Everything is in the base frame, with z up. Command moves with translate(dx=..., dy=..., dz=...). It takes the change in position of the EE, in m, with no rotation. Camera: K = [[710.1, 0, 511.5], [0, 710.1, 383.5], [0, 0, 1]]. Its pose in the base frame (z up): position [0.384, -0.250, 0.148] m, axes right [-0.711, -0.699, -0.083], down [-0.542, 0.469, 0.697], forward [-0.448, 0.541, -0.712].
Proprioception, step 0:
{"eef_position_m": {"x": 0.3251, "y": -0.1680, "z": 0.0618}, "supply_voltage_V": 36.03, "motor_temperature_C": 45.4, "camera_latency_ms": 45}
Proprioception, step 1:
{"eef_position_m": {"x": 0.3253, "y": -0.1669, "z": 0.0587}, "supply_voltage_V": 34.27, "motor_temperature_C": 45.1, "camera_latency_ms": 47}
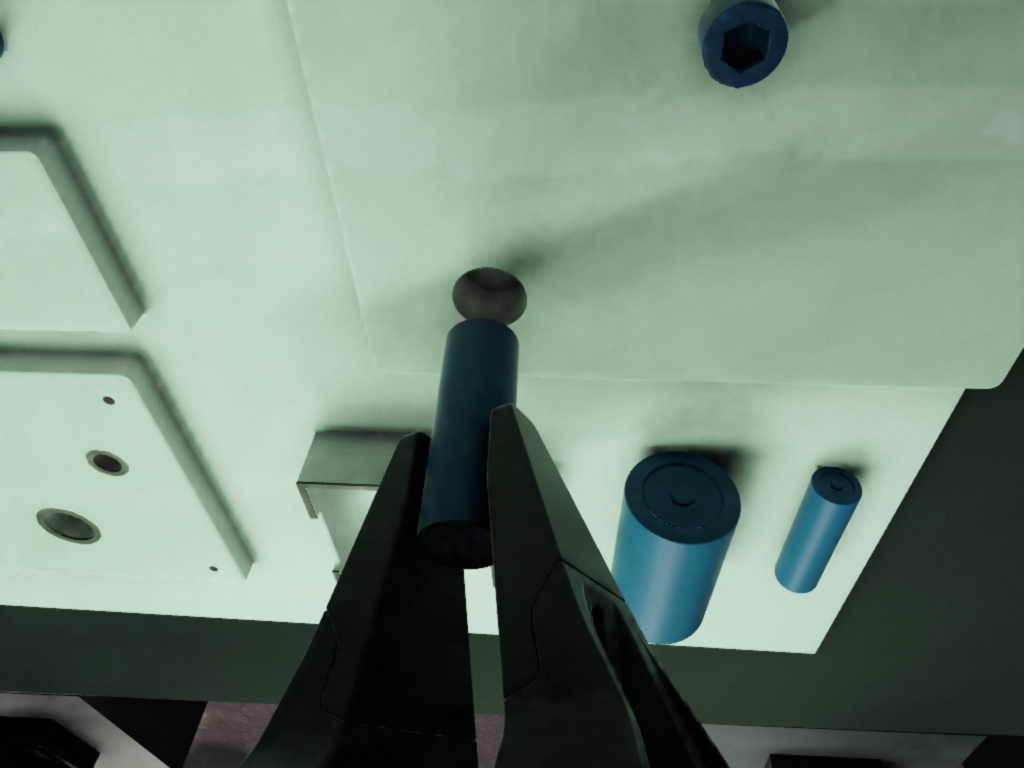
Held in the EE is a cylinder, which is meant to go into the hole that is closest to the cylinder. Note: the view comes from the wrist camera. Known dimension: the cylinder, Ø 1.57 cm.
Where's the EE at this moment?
{"x": 0.3253, "y": -0.1669, "z": 0.0587}

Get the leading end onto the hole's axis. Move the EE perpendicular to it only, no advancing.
translate(dx=0.0012, dy=-0.0014, dz=0.0000)

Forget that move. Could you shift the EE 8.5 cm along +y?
translate(dx=0.0000, dy=0.0850, dz=0.0000)
